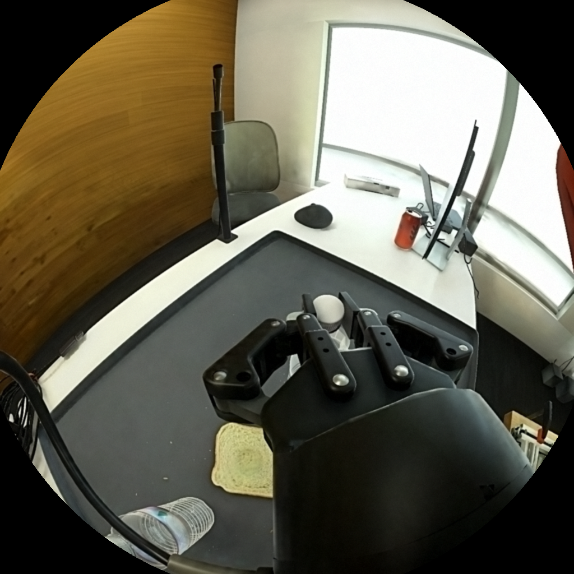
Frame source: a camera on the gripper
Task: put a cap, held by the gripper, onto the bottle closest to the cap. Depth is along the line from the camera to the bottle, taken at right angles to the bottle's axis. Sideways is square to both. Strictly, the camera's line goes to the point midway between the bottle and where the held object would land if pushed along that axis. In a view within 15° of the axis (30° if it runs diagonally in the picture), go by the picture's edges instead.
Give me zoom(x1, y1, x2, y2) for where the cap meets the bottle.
zoom(280, 290, 380, 390)
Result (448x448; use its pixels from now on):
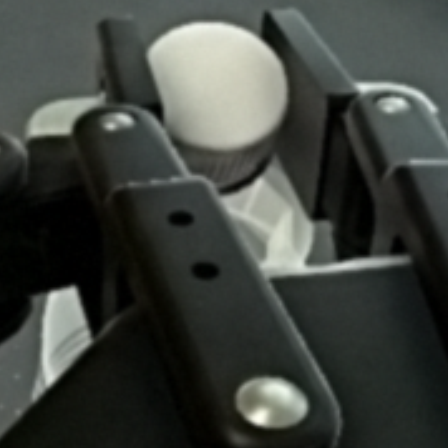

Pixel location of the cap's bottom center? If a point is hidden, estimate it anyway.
[201, 130]

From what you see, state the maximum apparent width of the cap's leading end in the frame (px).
153

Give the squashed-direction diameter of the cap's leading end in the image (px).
132

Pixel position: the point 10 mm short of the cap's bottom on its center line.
[209, 102]

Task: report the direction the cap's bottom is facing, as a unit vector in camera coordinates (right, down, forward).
[0.01, 0.60, 0.80]

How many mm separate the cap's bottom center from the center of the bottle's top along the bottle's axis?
5 mm

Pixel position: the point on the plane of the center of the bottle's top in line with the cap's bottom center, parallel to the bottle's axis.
[196, 145]

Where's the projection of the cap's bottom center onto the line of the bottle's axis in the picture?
[243, 206]

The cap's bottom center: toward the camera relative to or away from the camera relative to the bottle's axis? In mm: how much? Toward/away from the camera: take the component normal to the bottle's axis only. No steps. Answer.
13 mm away

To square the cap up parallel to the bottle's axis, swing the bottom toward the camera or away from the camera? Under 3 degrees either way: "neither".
toward

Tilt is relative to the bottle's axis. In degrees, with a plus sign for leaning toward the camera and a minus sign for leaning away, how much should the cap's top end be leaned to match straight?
-8°
